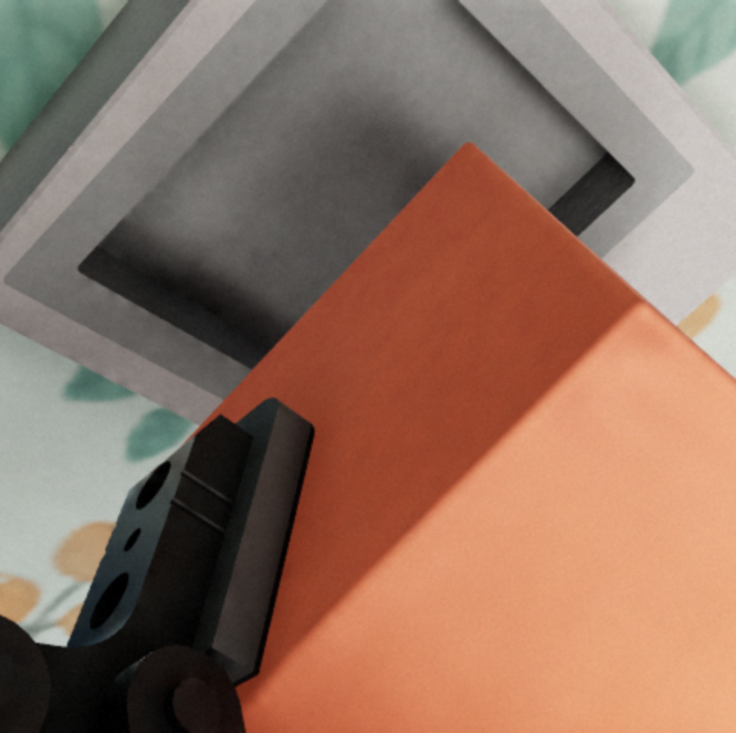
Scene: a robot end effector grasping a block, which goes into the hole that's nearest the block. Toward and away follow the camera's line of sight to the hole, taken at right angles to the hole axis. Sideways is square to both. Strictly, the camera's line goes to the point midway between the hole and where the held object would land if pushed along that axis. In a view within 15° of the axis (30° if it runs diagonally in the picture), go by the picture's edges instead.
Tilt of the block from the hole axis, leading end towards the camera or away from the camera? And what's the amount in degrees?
away, 15 degrees
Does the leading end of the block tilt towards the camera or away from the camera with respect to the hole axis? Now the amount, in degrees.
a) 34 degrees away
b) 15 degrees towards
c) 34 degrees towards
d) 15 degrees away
d
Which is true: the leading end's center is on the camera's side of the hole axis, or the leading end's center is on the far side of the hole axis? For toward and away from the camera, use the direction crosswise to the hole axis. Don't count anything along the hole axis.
far side
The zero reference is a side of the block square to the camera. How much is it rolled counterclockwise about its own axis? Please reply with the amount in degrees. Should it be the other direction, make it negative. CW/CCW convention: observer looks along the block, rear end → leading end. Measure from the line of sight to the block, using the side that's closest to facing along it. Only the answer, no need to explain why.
+24
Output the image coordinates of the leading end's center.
[453, 429]
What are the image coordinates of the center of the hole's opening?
[370, 223]
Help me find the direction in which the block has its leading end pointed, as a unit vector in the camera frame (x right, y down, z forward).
[-0.17, -0.41, 0.90]
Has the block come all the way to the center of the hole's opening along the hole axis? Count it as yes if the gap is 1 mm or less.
no
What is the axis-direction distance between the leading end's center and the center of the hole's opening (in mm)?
37.0 mm
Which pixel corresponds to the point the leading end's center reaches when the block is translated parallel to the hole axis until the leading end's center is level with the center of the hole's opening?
[395, 301]
